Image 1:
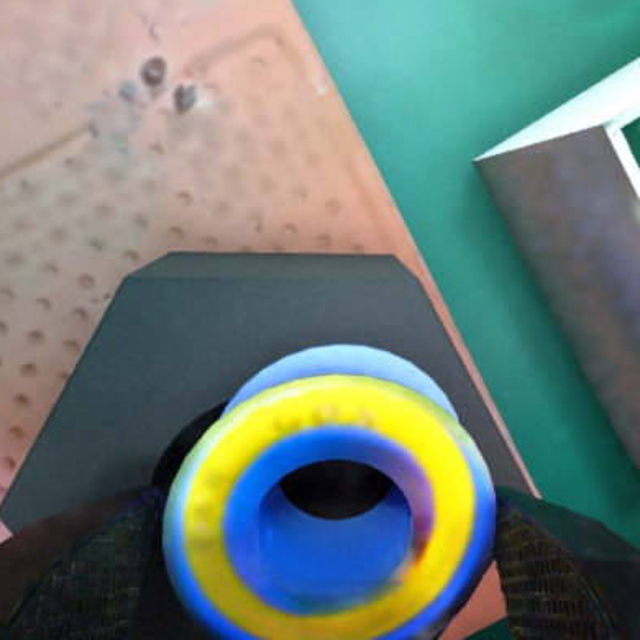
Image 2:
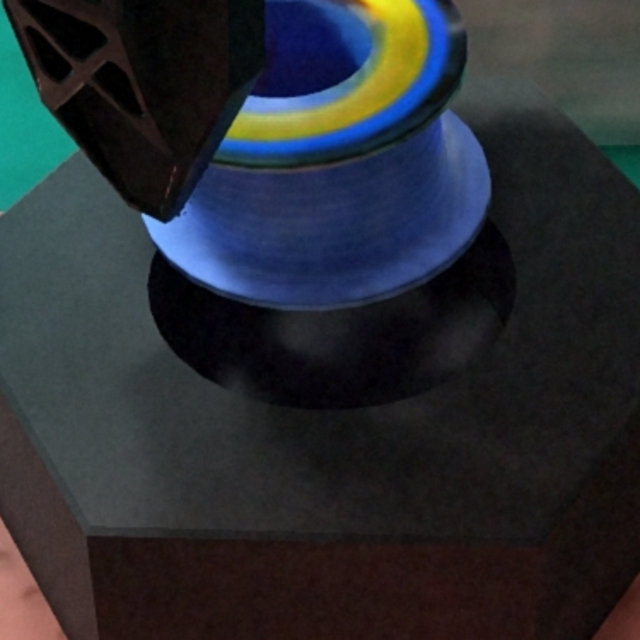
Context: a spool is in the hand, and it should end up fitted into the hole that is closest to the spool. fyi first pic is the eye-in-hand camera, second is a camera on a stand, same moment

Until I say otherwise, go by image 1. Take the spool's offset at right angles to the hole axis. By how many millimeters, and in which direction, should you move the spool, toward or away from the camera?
9.3 mm away from the camera

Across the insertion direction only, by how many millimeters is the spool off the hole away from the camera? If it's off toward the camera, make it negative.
-9.3 mm

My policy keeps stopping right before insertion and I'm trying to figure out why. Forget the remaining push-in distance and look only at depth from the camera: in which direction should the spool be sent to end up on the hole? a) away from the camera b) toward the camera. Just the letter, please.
a

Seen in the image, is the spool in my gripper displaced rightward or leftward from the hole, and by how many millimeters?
Rightward, 10.6 mm
